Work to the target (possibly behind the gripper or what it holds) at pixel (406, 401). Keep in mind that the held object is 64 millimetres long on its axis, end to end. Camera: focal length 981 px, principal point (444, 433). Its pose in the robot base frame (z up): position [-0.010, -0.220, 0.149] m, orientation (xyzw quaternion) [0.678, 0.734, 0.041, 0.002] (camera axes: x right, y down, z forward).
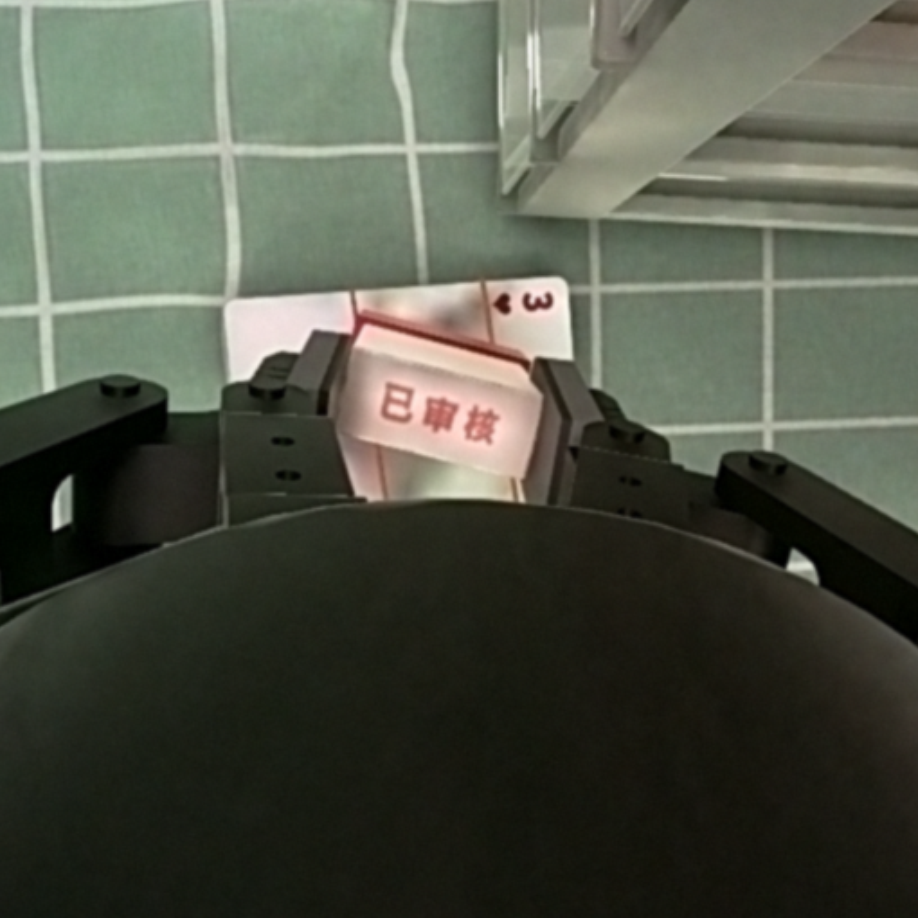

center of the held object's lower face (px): (432, 367)
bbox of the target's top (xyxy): [221, 270, 584, 532]
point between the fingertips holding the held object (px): (436, 408)
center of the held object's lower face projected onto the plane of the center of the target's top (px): (429, 367)
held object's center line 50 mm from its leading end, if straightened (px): (443, 365)
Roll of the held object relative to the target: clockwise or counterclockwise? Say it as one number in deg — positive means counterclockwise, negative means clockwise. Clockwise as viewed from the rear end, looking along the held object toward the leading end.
-19
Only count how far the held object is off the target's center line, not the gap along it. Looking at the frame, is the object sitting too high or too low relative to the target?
Too high
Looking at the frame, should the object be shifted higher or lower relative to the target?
Lower
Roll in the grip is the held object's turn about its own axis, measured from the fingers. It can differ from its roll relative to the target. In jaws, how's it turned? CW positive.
+8°
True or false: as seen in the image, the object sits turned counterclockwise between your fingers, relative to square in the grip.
False
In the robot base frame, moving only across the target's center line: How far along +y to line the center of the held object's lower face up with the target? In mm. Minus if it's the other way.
-5.1
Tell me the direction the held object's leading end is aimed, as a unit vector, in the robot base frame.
[-0.13, 0.01, -0.99]
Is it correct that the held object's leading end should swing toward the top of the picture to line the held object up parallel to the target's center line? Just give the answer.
no
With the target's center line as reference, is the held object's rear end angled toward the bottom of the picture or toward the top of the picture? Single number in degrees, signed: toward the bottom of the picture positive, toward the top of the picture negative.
7
